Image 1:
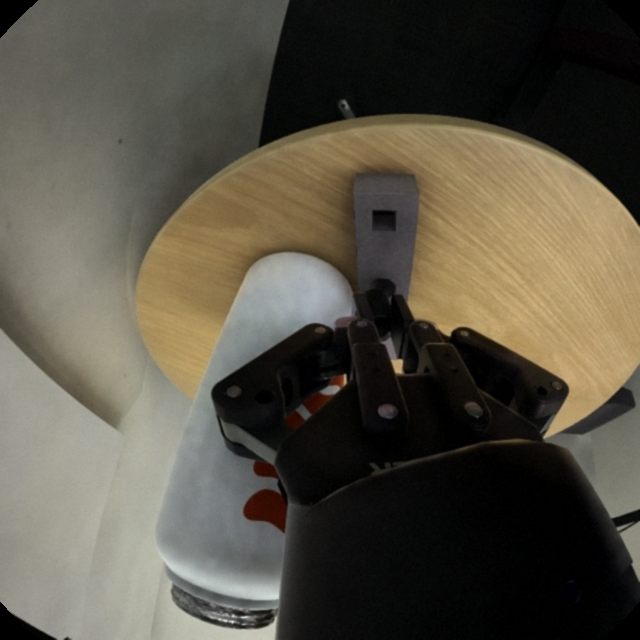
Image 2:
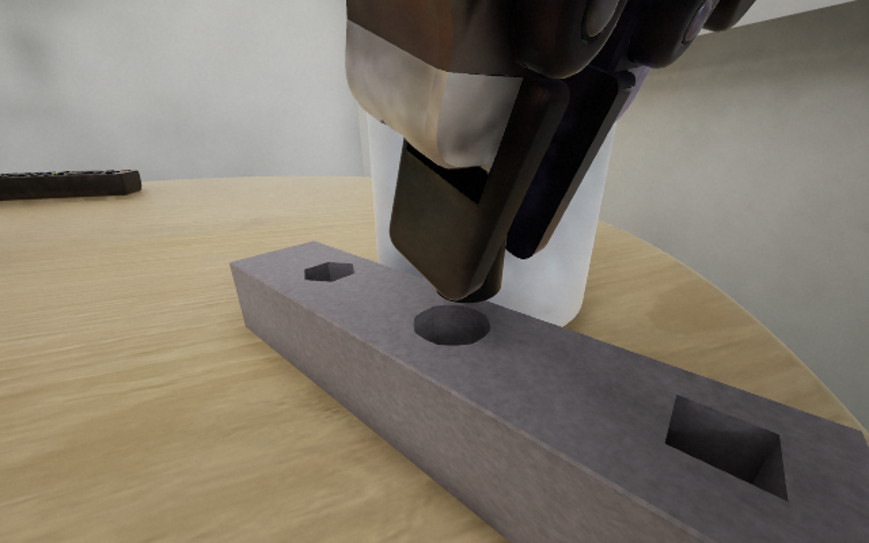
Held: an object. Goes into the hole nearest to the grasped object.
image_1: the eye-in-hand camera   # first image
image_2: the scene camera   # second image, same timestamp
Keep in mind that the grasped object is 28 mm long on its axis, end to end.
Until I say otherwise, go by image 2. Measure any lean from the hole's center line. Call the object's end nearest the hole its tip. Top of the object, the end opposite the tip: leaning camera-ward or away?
Camera-ward
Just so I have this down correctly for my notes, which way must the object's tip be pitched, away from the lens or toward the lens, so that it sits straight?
Toward
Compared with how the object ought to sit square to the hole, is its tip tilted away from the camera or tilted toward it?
Away from the camera
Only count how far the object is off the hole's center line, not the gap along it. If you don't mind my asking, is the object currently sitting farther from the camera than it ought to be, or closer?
farther
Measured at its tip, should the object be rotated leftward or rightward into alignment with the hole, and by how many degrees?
Leftward, 4°
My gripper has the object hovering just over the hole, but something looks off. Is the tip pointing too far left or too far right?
Too far right.
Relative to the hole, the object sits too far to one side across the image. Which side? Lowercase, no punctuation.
right
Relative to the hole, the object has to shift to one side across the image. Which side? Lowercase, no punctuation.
left
